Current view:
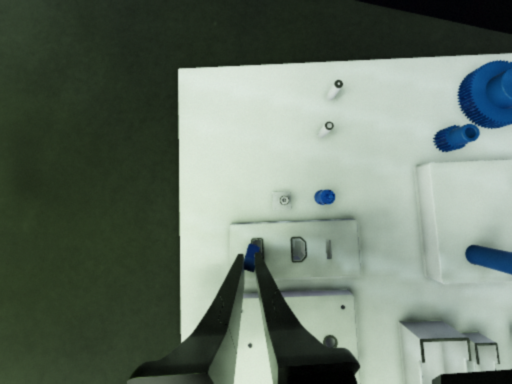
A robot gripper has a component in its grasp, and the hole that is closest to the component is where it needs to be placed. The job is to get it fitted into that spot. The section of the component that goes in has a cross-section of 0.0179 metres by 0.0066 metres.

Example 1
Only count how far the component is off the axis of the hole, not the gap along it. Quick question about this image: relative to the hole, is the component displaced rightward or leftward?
It's displaced leftward.

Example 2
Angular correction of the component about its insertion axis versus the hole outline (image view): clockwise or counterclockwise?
counterclockwise

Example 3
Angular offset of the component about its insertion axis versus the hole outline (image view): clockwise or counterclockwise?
clockwise

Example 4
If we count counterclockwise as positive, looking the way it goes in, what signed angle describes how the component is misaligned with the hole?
-19°

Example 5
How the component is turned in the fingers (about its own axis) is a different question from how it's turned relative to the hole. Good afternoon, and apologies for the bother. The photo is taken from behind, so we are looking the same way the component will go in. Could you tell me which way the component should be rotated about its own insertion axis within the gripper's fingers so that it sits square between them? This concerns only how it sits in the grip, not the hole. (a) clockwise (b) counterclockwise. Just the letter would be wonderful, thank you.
b

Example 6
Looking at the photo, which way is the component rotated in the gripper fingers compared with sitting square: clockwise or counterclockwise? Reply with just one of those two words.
clockwise

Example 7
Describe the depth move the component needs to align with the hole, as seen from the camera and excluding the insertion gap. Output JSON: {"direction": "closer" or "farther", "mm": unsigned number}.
{"direction": "closer", "mm": 2}
